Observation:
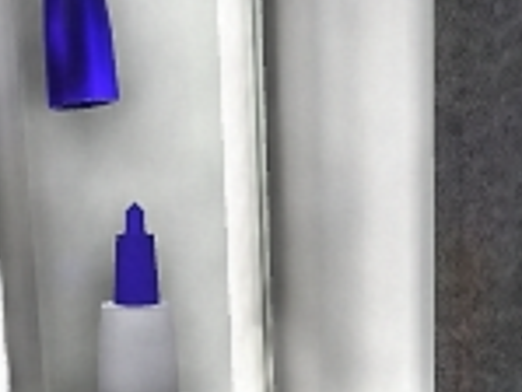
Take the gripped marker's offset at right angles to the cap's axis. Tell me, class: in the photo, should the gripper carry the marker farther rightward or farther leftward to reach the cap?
It should carry it farther leftward.
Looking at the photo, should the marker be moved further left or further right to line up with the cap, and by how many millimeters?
Further left, 8.8 mm
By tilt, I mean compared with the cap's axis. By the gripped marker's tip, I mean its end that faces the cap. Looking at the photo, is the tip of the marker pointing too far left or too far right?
It's pointing too far right.
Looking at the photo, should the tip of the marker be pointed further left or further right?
It should be pointed further left.
